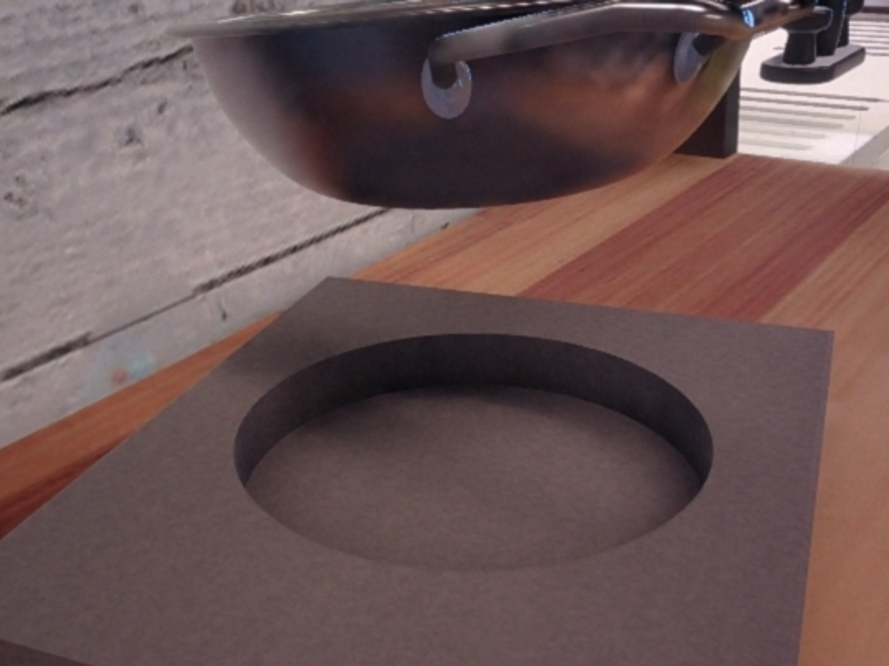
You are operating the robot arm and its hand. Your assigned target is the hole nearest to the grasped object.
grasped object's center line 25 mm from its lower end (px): (470,28)
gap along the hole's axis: 36.5 mm
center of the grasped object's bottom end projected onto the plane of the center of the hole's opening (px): (478,376)
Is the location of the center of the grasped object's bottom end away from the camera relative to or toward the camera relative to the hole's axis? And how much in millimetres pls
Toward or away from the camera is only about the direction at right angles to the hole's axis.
away, 20.0 mm
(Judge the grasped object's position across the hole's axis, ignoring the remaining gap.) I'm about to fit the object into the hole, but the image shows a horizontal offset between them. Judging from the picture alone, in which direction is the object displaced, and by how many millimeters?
Right, 1.9 mm.
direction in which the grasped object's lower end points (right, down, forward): [0.09, 0.93, 0.36]
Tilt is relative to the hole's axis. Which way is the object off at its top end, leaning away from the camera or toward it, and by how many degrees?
Away from the camera, 6°
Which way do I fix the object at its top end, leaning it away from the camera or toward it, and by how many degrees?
Toward the camera, 6°
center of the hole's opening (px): (468,428)
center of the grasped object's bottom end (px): (477,183)
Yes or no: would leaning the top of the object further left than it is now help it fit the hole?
no
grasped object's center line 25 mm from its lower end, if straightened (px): (476,29)
